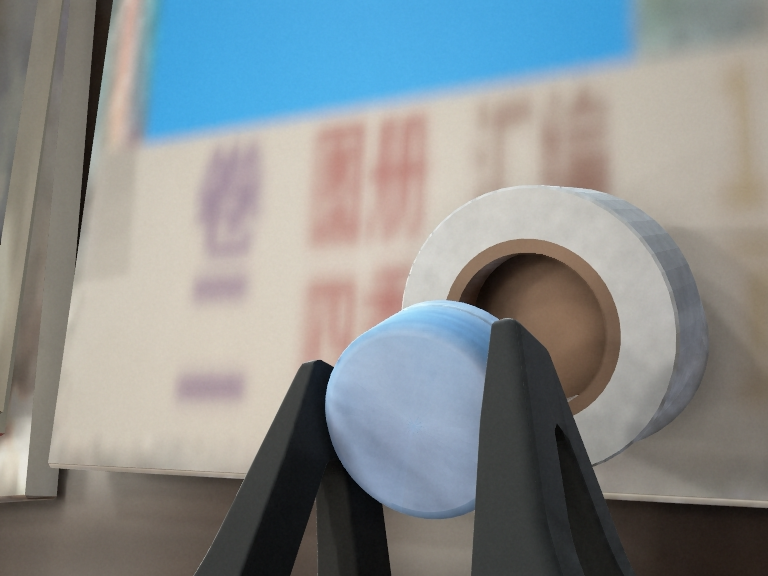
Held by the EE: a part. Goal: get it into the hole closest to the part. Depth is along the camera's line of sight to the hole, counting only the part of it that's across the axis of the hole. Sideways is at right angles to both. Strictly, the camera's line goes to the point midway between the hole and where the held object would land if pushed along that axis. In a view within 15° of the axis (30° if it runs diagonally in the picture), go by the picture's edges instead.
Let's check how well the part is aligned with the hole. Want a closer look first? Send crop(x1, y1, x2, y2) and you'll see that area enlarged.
crop(290, 156, 710, 576)
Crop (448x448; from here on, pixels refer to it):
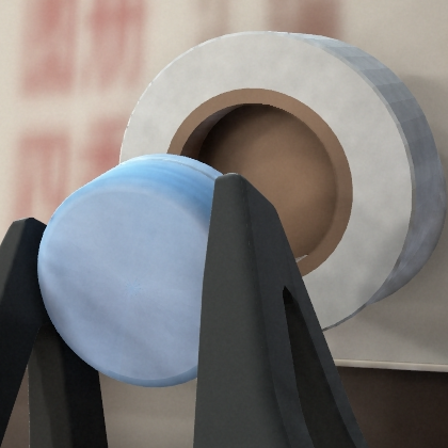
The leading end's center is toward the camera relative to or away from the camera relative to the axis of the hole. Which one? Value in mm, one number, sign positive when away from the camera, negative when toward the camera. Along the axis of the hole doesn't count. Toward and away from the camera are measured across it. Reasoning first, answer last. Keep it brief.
Leading end at [170, 250], hole at [252, 187]
Gap along the axis ≈ 34.1 mm
Pushed straight in, it lands at [250, 214]
Its miss has a component of 12.4 px away from the camera
Scale that way ≈ 5.0 px/mm
Offset = 12.4 / 5.0 = 2.5 mm
Answer: 2.5
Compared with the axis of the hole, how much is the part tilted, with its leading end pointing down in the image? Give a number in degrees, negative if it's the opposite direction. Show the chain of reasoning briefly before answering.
Leading end at [170, 250]
10 mm back along its center line: [146, 273]
If it were straight, that would be at [139, 264]
The difference has a component of 10.5 px down in the image
At about 7.13 px/mm, that's 10.5 / 7.13 = 1.5 mm
Its rear end leans asin(1.5 / 10) = 9° that way, so its leading end points up in the image
Answer: -9
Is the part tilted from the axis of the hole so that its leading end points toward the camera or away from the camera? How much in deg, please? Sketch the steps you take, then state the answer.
Leading end at [170, 250]
10 mm back along its center line: [146, 273]
If it were straight, that would be at [139, 264]
The difference has a component of 3.0 px toward the camera
At about 6.04 px/mm, that's 3.0 / 6.04 = 0.5 mm
Its rear end leans asin(0.5 / 10) = 3° that way, so its leading end points away from the camera
Answer: away, 3 degrees
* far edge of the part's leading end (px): [91, 283]
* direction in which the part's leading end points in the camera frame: [0.41, -0.20, 0.89]
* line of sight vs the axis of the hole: 22 degrees
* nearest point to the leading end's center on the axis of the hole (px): [172, 218]
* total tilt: 9 degrees
